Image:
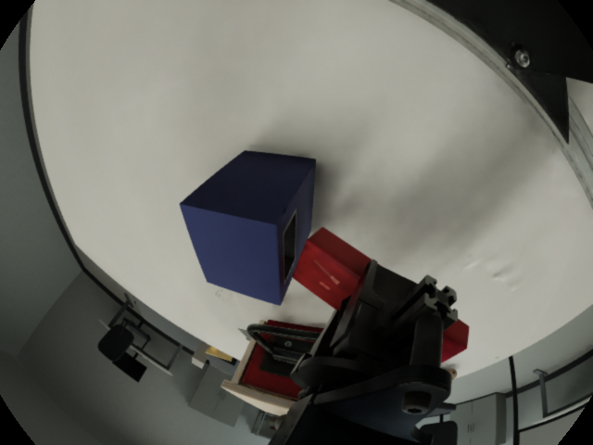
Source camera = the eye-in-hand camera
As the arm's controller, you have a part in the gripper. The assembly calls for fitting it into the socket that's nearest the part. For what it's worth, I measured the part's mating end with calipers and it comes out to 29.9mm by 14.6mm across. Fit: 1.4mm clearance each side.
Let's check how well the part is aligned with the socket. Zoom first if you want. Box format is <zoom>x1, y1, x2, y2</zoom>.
<zoom>270, 220, 380, 330</zoom>
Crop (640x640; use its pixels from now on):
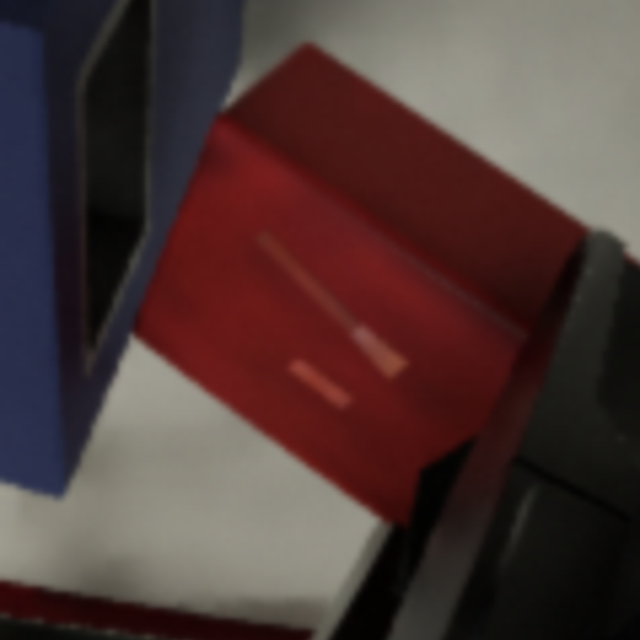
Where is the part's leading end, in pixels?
[209, 188]
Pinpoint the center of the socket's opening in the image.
[118, 167]
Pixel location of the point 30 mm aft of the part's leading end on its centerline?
[491, 393]
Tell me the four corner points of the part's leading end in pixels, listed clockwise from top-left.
[213, 111], [307, 32], [206, 248], [119, 330]
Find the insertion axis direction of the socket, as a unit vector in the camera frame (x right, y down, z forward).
[-0.96, -0.20, 0.22]
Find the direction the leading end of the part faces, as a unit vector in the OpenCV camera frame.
[-0.78, -0.55, 0.31]
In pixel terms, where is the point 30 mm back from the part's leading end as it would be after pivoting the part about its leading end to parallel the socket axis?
[549, 261]
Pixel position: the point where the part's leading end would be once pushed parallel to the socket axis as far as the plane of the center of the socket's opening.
[125, 169]
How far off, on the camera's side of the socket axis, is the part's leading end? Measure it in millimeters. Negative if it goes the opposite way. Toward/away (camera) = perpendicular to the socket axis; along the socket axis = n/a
-2.6
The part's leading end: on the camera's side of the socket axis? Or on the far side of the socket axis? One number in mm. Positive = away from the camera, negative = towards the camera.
2.6
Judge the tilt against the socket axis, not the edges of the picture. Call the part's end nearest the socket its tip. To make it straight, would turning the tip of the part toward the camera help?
Yes
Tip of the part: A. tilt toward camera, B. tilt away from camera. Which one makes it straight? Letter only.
A
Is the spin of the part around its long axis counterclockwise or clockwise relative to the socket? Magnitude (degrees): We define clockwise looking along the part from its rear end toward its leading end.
clockwise, 5°
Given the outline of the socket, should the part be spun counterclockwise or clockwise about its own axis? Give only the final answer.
counterclockwise
